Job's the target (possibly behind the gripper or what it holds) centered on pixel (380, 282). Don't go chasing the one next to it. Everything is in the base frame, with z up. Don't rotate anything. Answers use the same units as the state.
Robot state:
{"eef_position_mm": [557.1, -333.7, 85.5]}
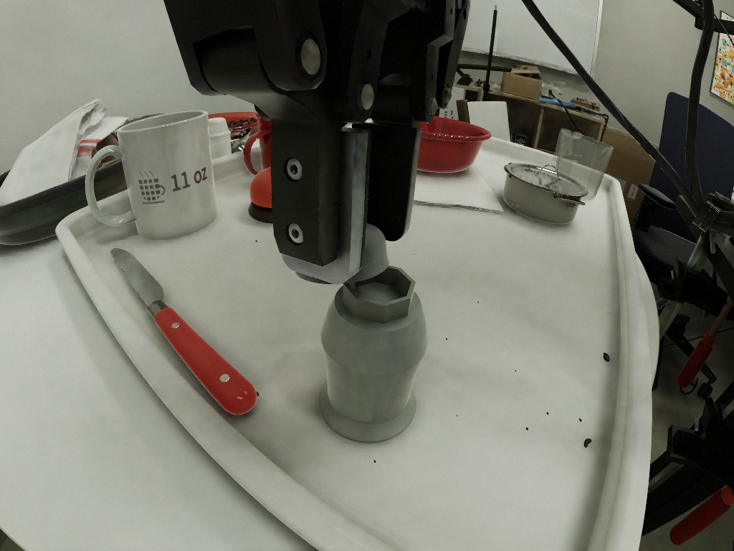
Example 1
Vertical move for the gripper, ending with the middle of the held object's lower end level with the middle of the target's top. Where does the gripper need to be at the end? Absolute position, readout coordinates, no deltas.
[557.1, -333.7, 78.2]
